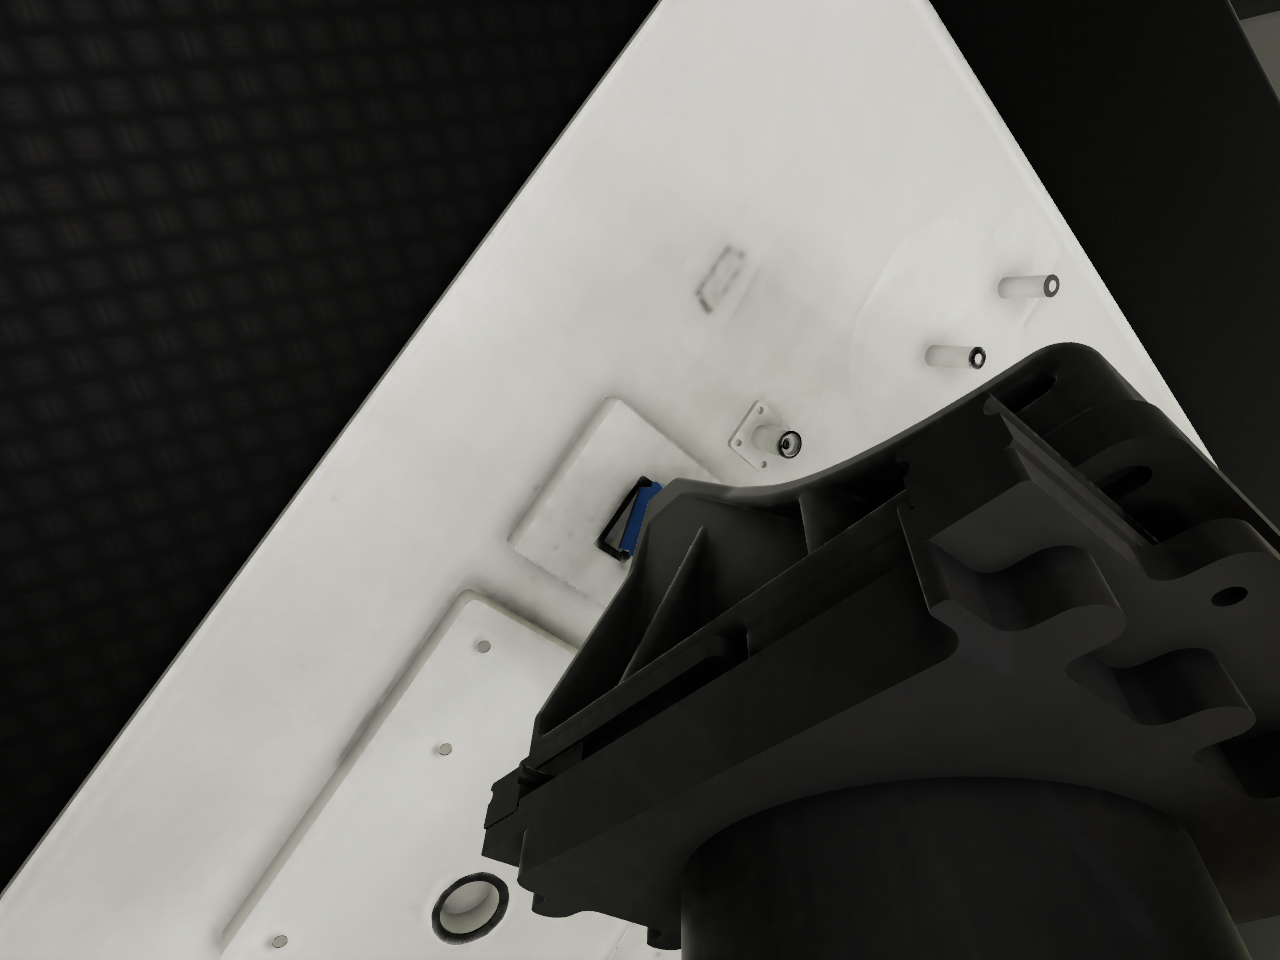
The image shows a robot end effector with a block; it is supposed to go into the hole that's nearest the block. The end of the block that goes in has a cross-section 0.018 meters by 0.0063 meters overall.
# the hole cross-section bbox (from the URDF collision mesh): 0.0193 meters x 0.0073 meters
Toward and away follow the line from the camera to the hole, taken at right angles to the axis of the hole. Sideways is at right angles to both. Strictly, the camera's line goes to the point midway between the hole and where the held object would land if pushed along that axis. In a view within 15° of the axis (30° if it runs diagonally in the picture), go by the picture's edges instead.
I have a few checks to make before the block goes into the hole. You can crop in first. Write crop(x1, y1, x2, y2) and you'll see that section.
crop(560, 460, 680, 580)
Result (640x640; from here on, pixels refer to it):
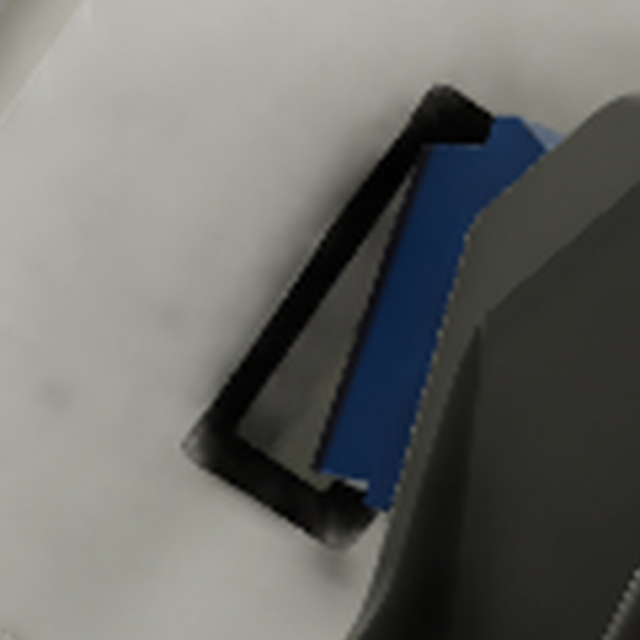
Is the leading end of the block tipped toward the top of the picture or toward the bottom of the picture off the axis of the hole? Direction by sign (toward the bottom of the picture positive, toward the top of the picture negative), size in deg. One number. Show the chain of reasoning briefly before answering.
Leading end at (417, 325)
10 mm back along its center line: (504, 337)
If it were straight, that would be at (502, 374)
The difference has a component of 32.9 px toward the top of the picture
At about 20.03 px/mm, that's 32.9 / 20.03 = 1.6 mm
Its tail end leans asin(1.6 / 10) = 9° that way, so its leading end points toward the bottom of the picture
=> 9
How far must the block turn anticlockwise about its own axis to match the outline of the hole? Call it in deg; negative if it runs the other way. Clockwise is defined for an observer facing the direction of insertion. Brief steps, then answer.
Across its leading end, its midline runs from (361, 488) to (472, 163)
Matched to the hole, that would run from (331, 473) to (501, 180)
So it's rolled about 12° anticlockwise
=> -12
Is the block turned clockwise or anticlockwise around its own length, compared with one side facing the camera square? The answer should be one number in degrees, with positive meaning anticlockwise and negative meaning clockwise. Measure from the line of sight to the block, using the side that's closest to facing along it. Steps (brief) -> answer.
Across its leading end, its midline runs from (361, 488) to (472, 163)
Square to the camera, that would run from (392, 496) to (441, 154)
So it's rolled about 12° clockwise
=> -12
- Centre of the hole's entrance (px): (383, 316)
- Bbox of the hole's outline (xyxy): [231, 132, 531, 499]
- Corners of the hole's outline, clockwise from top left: (436, 132), (531, 204), (330, 499), (231, 432)
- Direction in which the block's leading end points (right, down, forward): [-0.44, -0.01, 0.90]
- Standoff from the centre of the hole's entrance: 4.5 mm
